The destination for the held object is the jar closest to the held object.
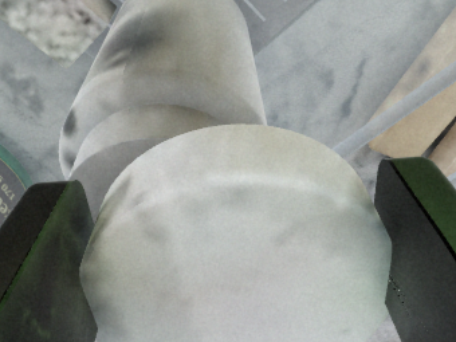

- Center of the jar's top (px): [162, 215]
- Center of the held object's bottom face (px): [237, 241]
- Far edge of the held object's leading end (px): [228, 327]
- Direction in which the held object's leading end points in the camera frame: [-0.07, -0.53, 0.85]
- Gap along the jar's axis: 16 mm
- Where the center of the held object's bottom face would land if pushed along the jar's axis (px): [233, 179]
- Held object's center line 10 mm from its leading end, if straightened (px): [241, 290]
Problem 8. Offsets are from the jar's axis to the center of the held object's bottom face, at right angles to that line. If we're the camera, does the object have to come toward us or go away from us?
away from us
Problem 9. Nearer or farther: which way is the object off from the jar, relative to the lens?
Nearer
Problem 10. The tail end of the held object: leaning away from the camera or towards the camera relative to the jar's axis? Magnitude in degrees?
Towards, 4°
